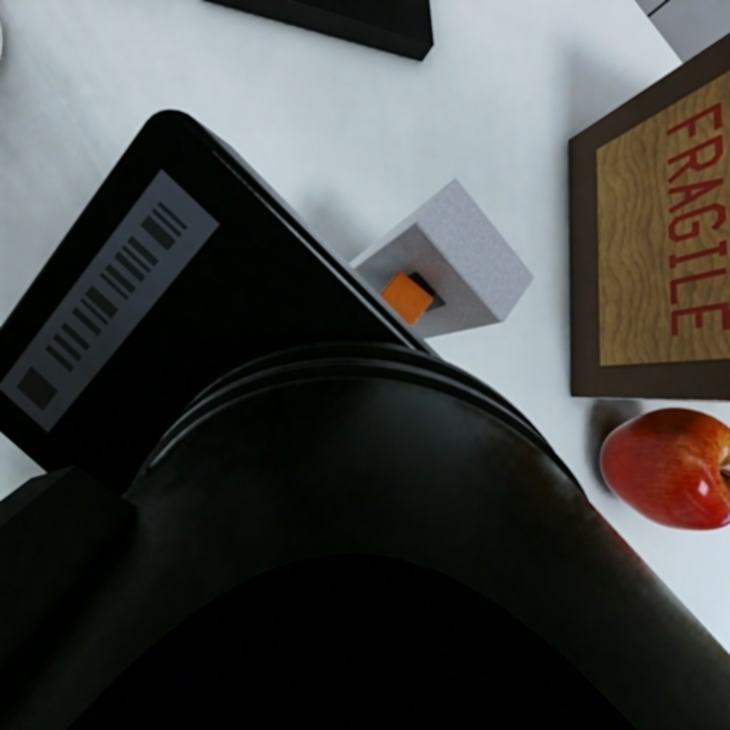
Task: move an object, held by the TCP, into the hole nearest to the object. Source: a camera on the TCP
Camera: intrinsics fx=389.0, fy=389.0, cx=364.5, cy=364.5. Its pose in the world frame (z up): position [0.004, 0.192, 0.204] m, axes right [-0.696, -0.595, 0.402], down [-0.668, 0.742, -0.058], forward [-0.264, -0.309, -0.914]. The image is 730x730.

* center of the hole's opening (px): (417, 294)
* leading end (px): (409, 293)
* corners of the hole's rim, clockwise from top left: (389, 285), (417, 270), (447, 304), (417, 314)
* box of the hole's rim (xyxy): [389, 270, 447, 314]
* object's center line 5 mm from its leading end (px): (401, 303)
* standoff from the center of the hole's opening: 0.2 cm
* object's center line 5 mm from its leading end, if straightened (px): (402, 303)
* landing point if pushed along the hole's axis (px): (412, 289)
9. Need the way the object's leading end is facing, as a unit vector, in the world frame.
[0.01, -1.00, 0.03]
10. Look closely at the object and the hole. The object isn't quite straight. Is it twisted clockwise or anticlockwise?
anticlockwise
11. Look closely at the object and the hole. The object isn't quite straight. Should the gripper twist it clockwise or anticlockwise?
clockwise
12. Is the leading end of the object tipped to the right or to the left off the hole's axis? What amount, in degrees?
0°
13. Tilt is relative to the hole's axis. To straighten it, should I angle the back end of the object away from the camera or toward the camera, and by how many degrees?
Toward the camera, 2 degrees
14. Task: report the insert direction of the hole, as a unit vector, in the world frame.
[0.00, -1.00, 0.00]
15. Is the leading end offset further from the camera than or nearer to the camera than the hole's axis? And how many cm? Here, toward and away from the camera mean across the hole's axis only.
0.0 cm
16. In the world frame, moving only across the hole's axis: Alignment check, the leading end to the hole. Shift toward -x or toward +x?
-x
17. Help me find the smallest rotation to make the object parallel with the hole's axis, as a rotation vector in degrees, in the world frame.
[2, 0, 0]
